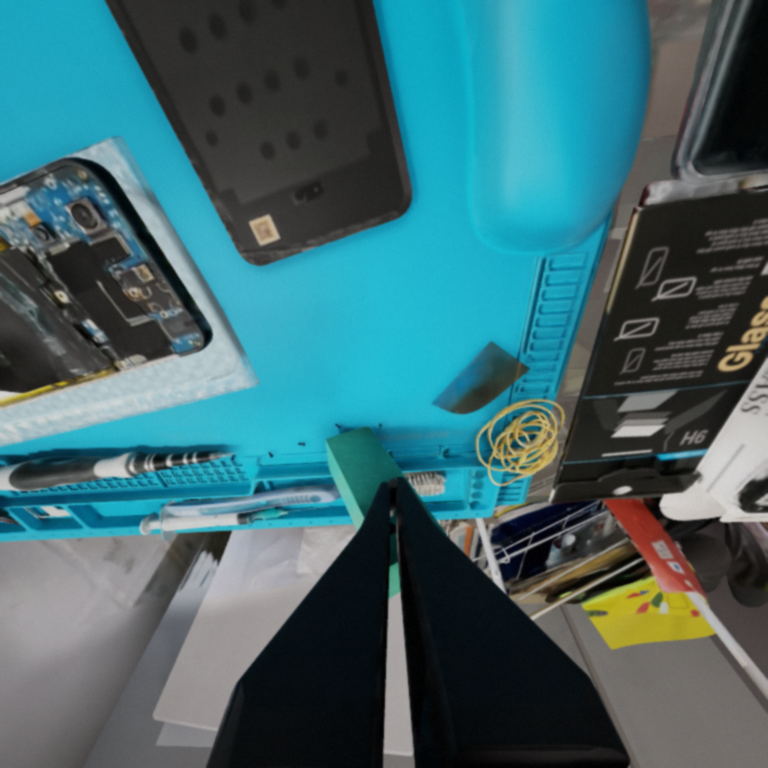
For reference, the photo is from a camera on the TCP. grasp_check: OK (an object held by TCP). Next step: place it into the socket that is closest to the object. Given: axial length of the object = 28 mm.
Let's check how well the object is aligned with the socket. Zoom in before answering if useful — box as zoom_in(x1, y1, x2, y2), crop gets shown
zoom_in(330, 450, 440, 560)
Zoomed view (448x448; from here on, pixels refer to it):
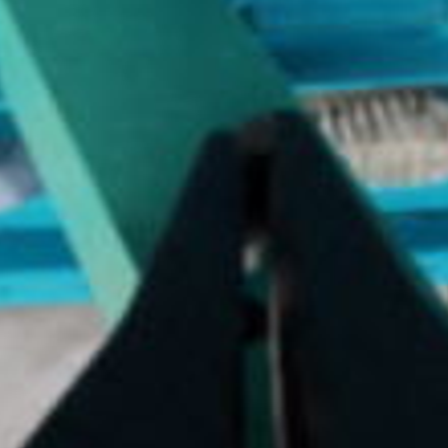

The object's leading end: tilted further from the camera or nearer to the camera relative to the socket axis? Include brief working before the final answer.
If it were straight, the object would be seen about 33° from end-on
It's seen about 23° from end-on
Its back end leans 33 - 23 = 10° nearer to the camera, so its leading end points further from the camera
So: further

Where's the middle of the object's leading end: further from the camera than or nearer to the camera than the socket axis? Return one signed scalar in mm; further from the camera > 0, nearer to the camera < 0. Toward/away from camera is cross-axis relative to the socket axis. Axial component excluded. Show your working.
Leading end at (250,268), socket at (246,320)
Gap along the axis ≈ 5.1 mm
Pushed straight in, it lands at (250,297)
Its miss has a component of 23.2 px further from the camera
Scale that way ≈ 9.05 px/mm
Offset = 23.2 / 9.05 = 2.6 mm
So: 2.6

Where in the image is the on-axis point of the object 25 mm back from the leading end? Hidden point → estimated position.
(258,147)

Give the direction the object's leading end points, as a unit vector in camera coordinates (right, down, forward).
[-0.01, 0.74, 0.67]

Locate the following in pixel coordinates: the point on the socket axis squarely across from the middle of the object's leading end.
(247,291)
